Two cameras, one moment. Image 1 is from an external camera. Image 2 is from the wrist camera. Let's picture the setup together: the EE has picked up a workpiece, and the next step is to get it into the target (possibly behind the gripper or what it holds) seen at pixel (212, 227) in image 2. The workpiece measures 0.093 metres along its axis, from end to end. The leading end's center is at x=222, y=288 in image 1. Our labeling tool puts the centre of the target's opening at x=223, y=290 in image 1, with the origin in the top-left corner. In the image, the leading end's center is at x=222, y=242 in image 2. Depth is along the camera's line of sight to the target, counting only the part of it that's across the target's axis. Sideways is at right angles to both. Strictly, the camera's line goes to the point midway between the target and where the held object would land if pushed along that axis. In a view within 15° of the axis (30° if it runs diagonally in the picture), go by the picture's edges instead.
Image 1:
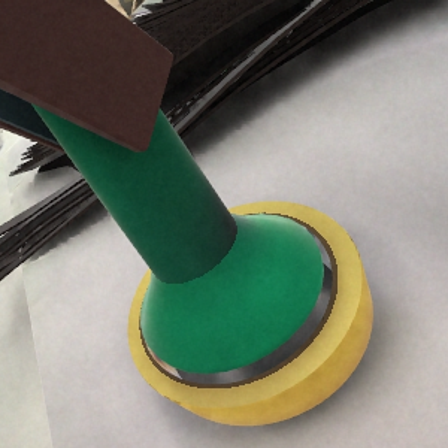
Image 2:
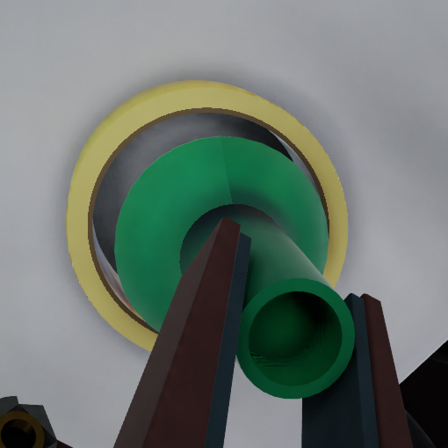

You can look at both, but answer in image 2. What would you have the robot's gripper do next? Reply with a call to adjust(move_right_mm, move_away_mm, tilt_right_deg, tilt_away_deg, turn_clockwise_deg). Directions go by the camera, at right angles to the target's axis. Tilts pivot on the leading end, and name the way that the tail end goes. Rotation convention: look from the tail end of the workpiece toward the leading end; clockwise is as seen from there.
adjust(-0.6, -4.5, -2, 2, 0)
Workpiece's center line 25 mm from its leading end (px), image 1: x=189, y=244
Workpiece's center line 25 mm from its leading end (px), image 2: x=234, y=260
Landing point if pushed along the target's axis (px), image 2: x=219, y=238
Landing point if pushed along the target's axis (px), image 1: x=228, y=297
